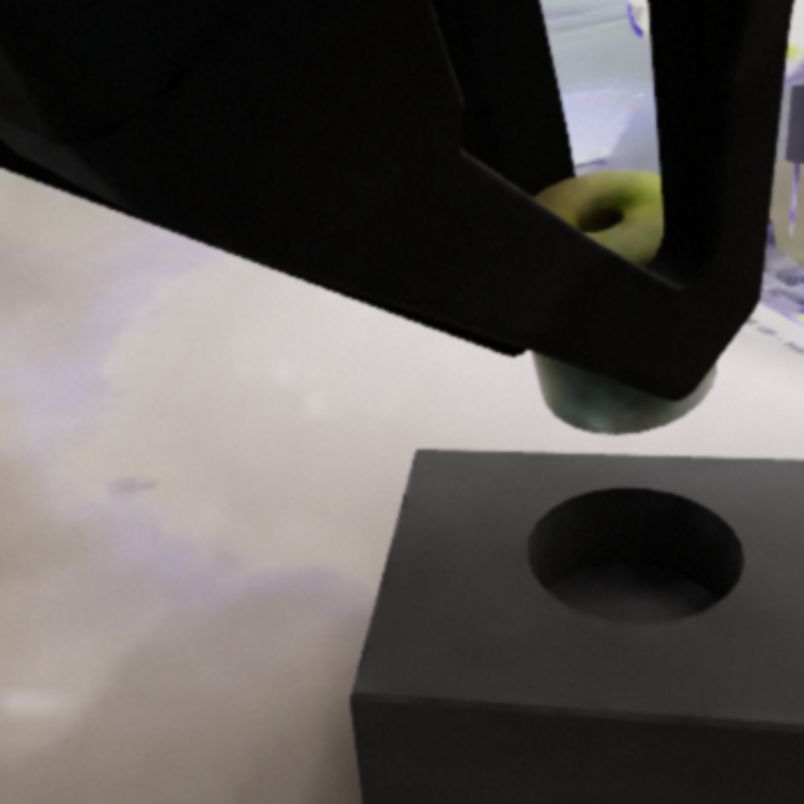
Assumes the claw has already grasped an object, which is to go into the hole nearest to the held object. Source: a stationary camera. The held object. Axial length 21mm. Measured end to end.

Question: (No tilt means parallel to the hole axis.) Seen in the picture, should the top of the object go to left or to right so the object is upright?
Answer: right

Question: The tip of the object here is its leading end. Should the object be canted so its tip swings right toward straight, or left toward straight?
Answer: Left

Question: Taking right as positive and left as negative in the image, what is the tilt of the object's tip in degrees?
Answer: 8.6°

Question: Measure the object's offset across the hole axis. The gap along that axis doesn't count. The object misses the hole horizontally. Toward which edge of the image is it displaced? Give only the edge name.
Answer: left

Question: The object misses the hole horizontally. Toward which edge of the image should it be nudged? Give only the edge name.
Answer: right

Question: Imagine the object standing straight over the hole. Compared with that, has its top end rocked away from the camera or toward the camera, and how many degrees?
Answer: Toward the camera, 9.5 degrees.

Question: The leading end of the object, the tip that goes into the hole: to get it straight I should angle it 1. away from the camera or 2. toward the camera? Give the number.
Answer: 2

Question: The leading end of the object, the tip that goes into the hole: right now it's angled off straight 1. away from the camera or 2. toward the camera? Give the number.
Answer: 1

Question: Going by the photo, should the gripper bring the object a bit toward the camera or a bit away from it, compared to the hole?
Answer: A bit toward the camera, 1.9 mm.

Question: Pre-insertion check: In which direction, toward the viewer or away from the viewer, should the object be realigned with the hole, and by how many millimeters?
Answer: Toward the viewer, 1.9 mm

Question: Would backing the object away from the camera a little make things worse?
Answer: Yes
